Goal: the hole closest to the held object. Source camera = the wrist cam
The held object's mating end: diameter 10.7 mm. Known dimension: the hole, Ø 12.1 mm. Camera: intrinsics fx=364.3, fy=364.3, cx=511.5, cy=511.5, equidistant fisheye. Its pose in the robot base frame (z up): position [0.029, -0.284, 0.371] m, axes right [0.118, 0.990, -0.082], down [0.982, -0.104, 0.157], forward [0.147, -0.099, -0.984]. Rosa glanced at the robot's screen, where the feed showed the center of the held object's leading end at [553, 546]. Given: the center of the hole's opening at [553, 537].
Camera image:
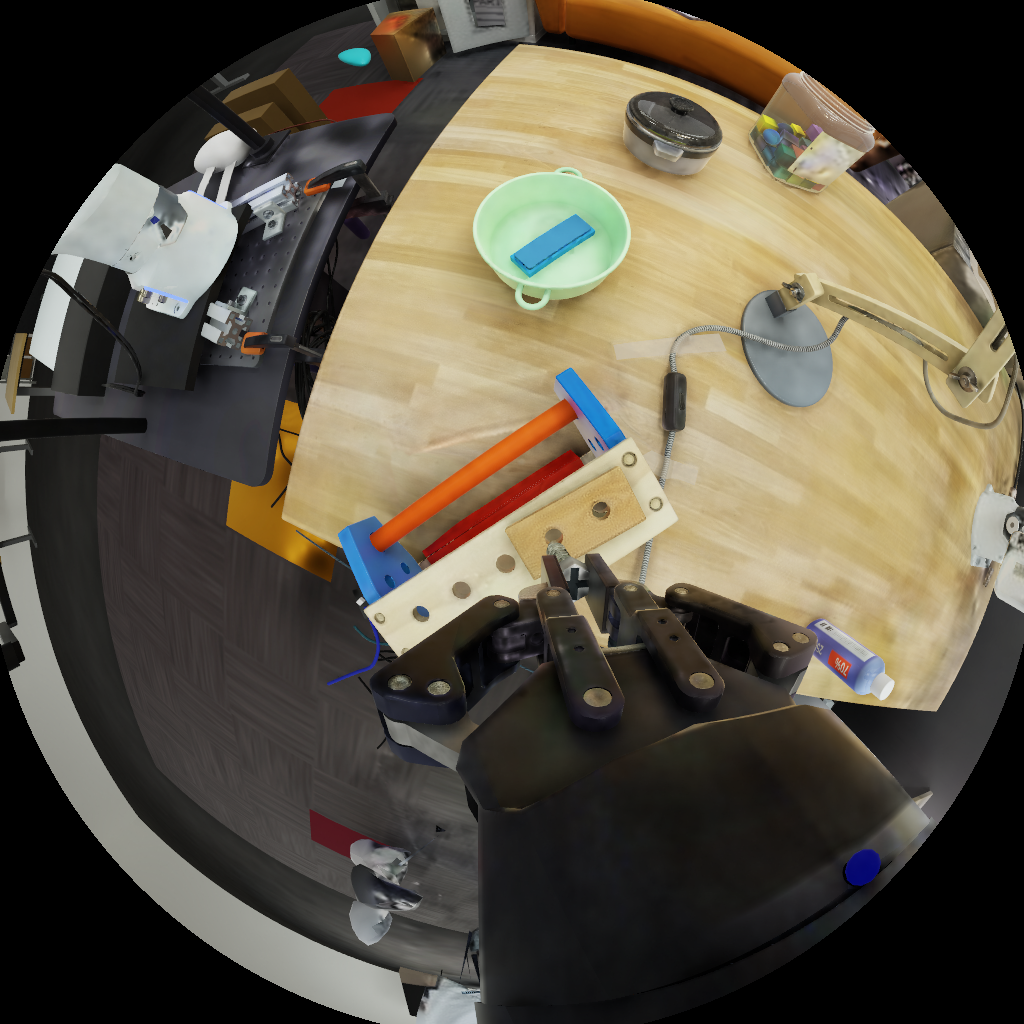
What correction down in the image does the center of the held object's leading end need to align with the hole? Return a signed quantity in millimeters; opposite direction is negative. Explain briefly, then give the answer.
Leading end at [553, 546], hole at [553, 537]
Gap along the axis ≈ 35.2 mm
Pushed straight in, it lands at [551, 533]
Its miss has a component of 3.7 px up in the image
Scale that way ≈ 1.44 px/mm
Offset = 3.7 / 1.44 = 2.6 mm
Answer: 2.6
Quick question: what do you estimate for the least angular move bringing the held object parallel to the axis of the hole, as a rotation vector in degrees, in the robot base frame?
[8, -6, 0]
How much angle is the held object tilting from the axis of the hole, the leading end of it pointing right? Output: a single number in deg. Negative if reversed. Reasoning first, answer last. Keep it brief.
Leading end at [553, 546]
50 mm back along its center line: [573, 583]
If it were straight, that would be at [556, 574]
The difference has a component of 17.3 px right
At about 2.21 px/mm, that's 17.3 / 2.21 = 7.8 mm
Its rear end leans asin(7.8 / 50) = 9° that way, so its leading end points left
Answer: -9
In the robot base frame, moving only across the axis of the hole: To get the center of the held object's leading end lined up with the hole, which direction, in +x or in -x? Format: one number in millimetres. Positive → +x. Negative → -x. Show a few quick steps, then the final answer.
Move right ≈ 1.4 mm, along [0.12, 0.99, 0.00]
Move down in the image ≈ 2.6 mm, along [0.99, -0.12, 0.00]
x: 1.4 × 0.12 + 2.6 × 0.99 = 2.7 mm
Answer: 2.7
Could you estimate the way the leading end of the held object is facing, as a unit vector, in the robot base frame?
[-0.10, -0.15, -0.98]
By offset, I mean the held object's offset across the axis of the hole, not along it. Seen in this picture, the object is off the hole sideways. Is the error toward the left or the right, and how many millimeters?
Toward the left, 1.4 mm
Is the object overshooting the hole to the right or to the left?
left
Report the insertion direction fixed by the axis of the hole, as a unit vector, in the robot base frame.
[0.00, 0.00, -1.00]
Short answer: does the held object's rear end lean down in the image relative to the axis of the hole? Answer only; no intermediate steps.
yes
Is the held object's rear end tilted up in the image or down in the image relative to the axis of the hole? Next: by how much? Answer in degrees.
down, 5°
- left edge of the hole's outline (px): [544, 537]
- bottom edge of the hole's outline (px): [553, 546]
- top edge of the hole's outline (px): [554, 528]
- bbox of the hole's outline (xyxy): [544, 528, 562, 546]
